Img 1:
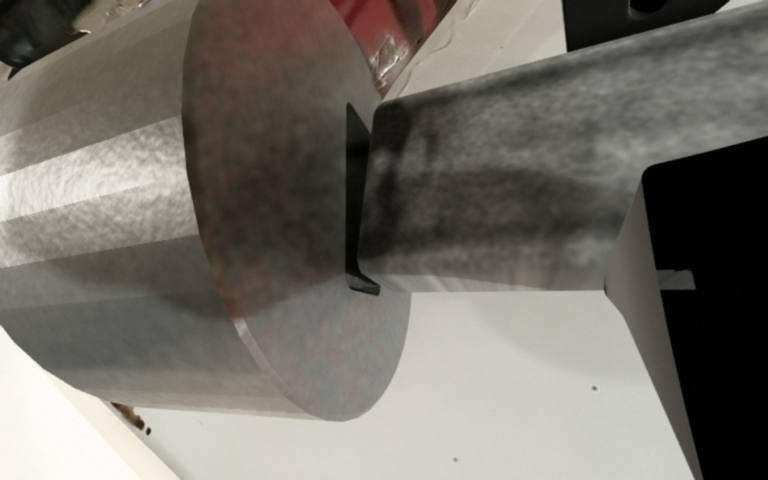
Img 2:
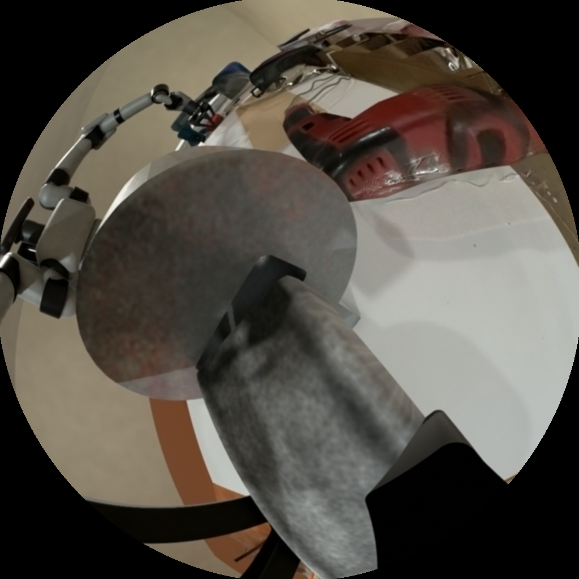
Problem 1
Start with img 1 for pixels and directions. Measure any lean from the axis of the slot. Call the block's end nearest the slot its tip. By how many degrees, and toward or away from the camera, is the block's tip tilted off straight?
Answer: 4 degrees, away from the camera.
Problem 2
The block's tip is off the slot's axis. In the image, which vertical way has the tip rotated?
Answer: Up
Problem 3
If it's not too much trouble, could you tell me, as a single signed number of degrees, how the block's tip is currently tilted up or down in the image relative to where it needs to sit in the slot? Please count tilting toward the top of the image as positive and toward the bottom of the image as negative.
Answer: +2°
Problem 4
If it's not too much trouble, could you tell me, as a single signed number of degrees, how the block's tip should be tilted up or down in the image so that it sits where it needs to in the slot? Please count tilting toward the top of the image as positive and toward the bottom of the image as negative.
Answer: -2°
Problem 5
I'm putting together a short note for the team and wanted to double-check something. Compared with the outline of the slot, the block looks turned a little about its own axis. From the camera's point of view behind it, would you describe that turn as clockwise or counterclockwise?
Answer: Clockwise
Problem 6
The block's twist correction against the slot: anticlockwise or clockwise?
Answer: The twist correction is anticlockwise.
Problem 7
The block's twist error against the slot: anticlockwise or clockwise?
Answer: The twist error is clockwise.
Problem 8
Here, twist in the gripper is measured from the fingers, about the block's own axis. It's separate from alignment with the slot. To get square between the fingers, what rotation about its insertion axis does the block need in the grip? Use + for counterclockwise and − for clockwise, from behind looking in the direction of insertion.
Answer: 7°
